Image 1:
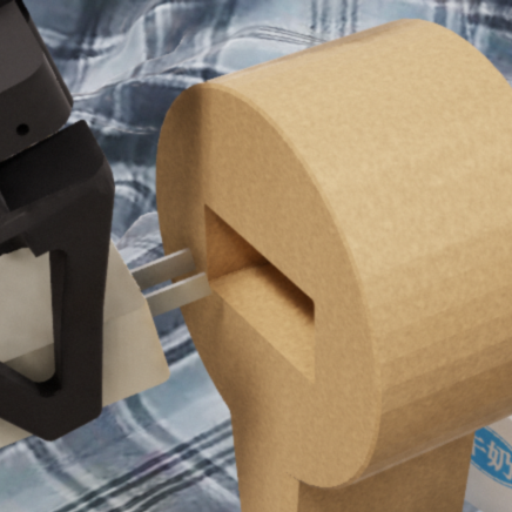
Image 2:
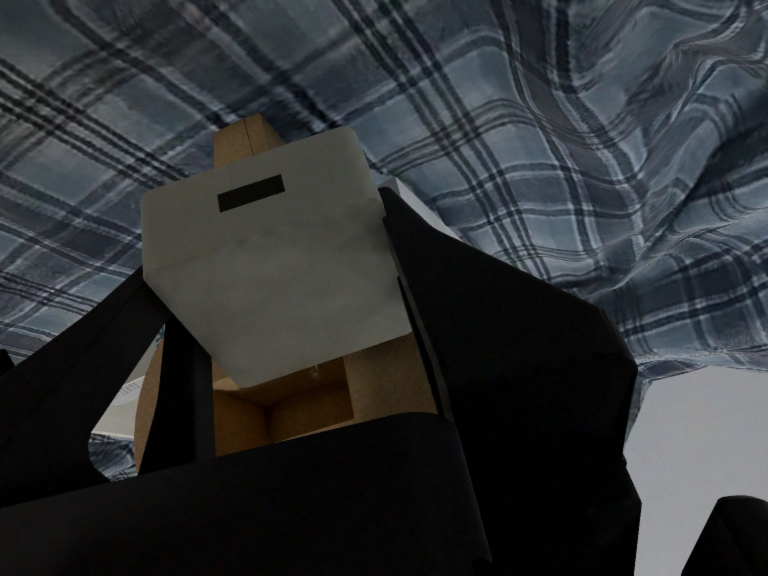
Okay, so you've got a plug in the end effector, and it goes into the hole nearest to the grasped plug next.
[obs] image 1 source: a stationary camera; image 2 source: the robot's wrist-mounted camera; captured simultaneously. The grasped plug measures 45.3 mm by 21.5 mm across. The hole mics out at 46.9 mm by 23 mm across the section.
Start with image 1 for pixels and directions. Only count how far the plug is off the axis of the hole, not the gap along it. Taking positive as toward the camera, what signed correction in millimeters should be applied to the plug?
+21 mm
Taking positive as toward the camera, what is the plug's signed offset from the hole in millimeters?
-21 mm
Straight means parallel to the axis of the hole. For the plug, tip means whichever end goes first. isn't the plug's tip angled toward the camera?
yes
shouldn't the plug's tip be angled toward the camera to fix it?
no
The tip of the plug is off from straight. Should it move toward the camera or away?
away
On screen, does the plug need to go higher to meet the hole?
No
